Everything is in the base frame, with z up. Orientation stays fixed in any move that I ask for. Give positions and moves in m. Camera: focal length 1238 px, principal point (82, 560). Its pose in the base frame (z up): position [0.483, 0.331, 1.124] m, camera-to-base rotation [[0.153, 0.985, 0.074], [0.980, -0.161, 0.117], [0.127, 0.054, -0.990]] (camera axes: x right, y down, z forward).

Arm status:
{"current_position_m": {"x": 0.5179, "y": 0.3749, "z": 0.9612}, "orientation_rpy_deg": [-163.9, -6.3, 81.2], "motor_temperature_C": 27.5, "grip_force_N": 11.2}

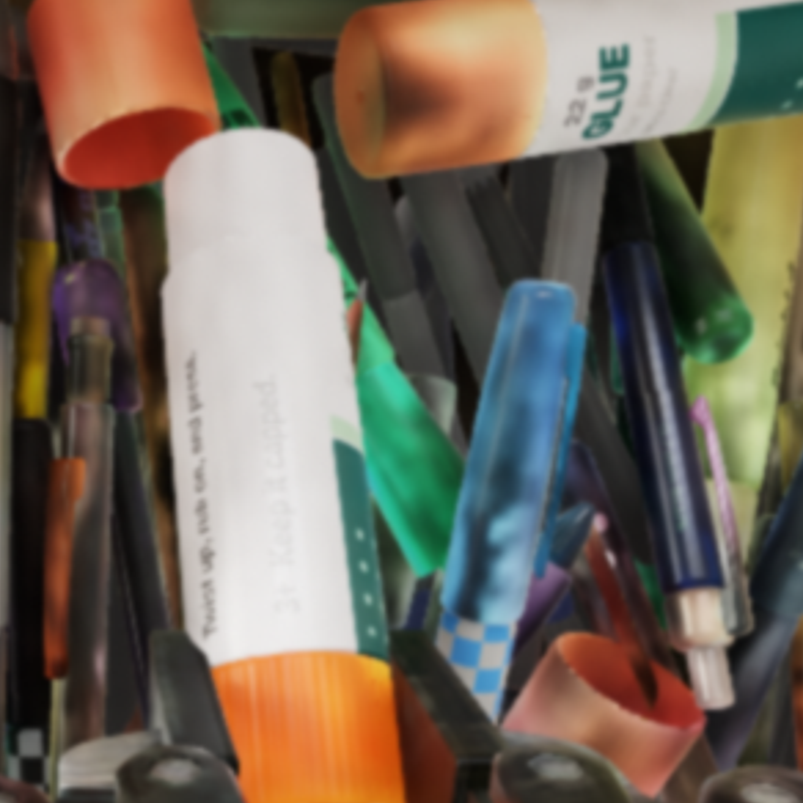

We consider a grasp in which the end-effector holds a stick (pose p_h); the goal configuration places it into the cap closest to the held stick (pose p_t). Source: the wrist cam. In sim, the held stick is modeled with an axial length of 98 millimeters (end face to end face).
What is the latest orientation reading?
[-163.9, -6.3, 81.2]

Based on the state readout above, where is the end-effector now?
{"x": 0.5179, "y": 0.3749, "z": 0.9612}

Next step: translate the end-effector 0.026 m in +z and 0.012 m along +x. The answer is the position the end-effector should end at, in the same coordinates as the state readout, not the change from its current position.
{"x": 0.5299, "y": 0.3749, "z": 0.9872}
